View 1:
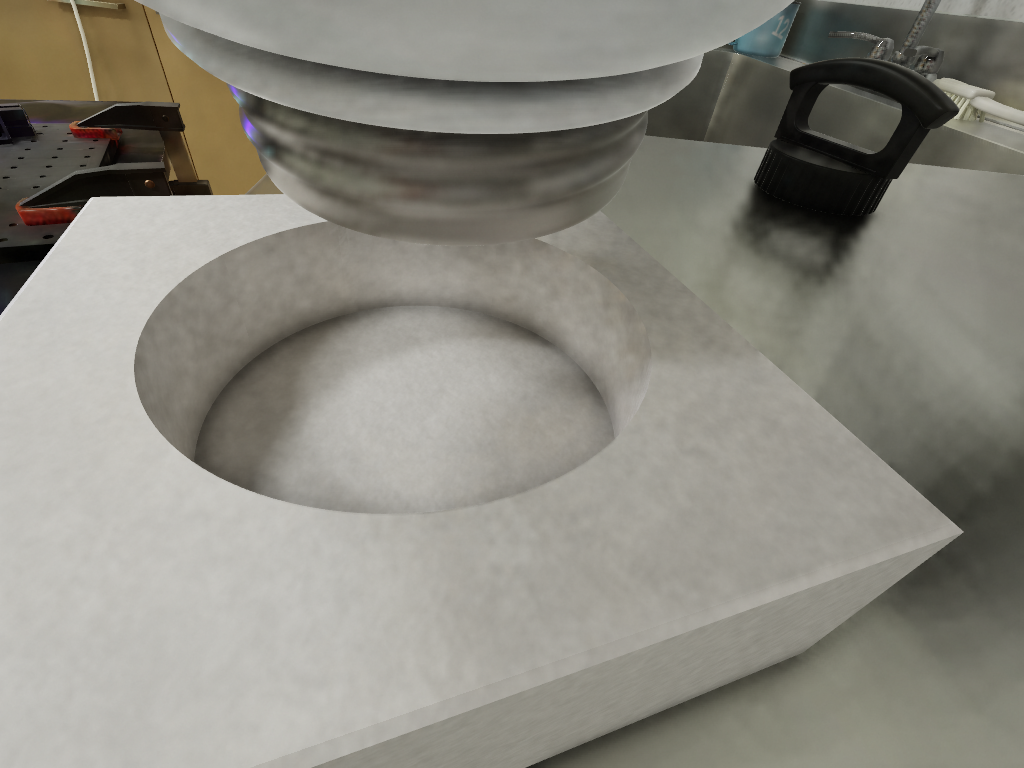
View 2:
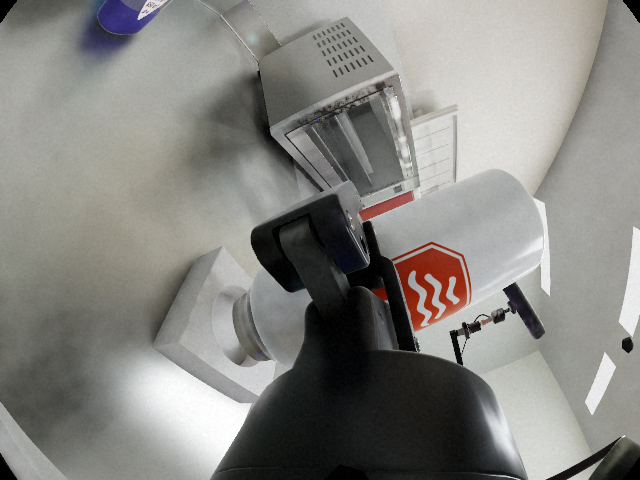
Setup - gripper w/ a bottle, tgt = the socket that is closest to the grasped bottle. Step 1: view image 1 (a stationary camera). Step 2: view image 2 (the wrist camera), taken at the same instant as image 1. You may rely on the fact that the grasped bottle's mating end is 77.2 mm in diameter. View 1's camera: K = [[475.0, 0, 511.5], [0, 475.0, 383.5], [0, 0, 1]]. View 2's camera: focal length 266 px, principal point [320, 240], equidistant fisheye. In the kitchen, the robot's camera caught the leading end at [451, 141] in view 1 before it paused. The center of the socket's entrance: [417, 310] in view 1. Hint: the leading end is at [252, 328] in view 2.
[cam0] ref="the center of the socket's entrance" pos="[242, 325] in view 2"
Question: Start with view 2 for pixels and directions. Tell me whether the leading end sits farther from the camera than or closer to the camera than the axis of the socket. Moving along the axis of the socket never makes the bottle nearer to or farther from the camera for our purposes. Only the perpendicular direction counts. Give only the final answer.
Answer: Closer
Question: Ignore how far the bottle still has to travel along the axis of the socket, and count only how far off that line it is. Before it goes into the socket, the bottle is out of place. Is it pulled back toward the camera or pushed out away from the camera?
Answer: Pulled back
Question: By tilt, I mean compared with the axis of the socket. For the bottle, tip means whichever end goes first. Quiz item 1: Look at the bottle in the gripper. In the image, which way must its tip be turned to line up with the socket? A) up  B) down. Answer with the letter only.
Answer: A
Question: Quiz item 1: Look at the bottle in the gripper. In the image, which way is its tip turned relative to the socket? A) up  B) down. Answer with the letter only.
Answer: B
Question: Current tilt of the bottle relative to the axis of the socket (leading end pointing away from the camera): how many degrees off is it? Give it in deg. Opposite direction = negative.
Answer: -10
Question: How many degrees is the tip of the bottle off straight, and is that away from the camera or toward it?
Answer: 10°, toward the camera
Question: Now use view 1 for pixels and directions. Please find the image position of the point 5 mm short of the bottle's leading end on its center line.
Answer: [451, 107]
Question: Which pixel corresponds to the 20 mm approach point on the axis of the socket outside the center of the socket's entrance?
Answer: [413, 187]
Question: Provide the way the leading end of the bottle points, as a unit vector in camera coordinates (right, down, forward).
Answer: [-0.09, 0.62, 0.78]
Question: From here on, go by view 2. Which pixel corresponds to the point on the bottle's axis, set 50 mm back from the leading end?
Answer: [307, 309]
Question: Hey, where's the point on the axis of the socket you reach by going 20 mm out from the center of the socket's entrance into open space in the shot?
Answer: [259, 321]
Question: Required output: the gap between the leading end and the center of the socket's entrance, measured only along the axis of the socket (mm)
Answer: 22.2 mm
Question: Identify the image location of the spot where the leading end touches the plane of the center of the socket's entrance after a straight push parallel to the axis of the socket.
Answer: [232, 333]
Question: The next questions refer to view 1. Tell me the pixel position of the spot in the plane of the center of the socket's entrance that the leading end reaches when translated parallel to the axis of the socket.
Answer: [449, 266]
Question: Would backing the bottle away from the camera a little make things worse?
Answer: Yes
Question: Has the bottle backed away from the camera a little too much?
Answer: Yes
